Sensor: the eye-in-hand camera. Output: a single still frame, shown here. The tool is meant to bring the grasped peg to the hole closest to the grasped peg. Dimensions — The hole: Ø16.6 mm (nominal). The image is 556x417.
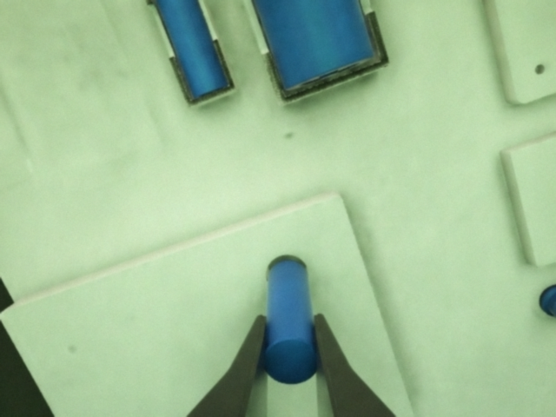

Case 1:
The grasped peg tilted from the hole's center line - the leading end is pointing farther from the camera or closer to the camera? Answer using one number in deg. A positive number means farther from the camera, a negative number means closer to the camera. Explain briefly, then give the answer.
If it were straight, the grasped peg would be seen about 23° from end-on
It's seen about 28° from end-on
Its rear end leans 28 - 23 = 5° farther from the camera, so its leading end points closer to the camera
So: -5
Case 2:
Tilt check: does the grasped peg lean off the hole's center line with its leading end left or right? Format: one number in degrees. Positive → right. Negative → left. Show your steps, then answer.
Leading end at [288, 277]
50 mm back along its center line: [291, 362]
If it were straight, that would be at [288, 349]
The difference has a component of 2.8 px right
At about 3.61 px/mm, that's 2.8 / 3.61 = 0.8 mm
Its rear end leans asin(0.8 / 50) = 1° that way, so its leading end points left
So: -1
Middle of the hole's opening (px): [287, 275]
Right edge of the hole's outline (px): [308, 275]
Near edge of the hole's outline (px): [287, 255]
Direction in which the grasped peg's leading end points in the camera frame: [0.01, -0.31, 0.95]
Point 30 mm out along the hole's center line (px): [287, 310]
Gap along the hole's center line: 1.9 mm
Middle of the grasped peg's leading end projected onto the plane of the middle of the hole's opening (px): [288, 275]
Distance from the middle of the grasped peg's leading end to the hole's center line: 0.5 mm
